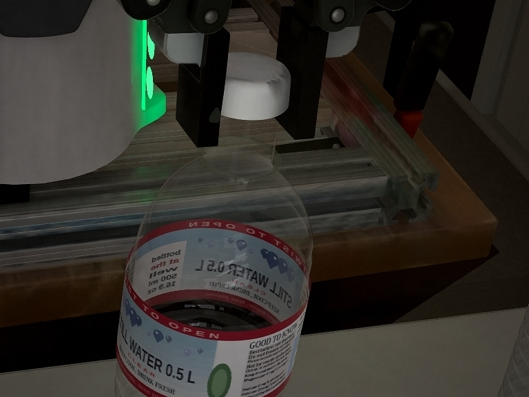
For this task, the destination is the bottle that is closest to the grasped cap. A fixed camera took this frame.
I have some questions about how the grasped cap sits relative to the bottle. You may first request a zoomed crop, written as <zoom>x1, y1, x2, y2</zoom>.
<zoom>190, 50, 320, 180</zoom>
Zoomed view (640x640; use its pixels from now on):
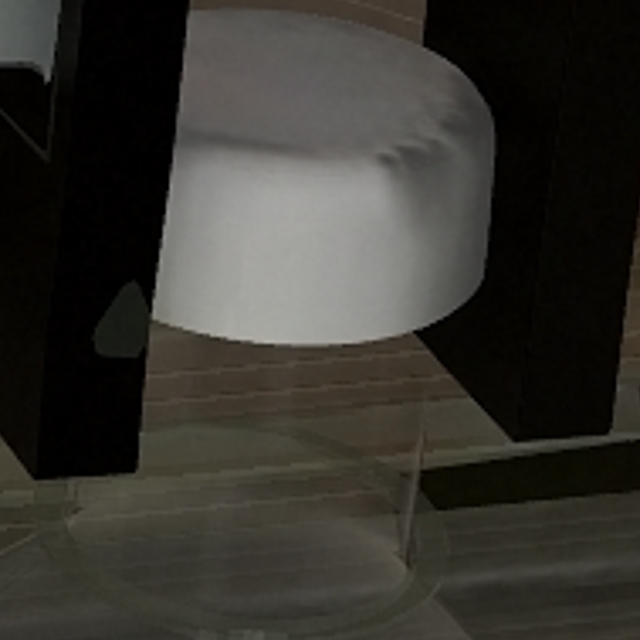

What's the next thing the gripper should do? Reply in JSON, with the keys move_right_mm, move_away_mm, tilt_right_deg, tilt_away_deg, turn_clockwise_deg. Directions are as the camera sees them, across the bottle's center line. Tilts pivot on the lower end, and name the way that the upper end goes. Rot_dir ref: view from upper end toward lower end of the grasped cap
{"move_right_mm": 0.9, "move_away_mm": -1.7, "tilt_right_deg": 2, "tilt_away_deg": -4, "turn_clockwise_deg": 0}
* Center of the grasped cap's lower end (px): (266,251)
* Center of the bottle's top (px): (259,391)
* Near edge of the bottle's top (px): (247,479)
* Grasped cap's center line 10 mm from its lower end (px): (281,109)
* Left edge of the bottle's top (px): (88,367)
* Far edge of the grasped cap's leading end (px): (279,162)
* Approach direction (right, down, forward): [-0.13, 0.83, 0.54]
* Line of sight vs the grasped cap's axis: 65°
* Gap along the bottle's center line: 9 mm
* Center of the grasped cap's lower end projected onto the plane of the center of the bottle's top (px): (248,376)
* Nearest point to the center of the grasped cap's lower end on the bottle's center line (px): (277,266)
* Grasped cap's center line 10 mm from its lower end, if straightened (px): (285,114)
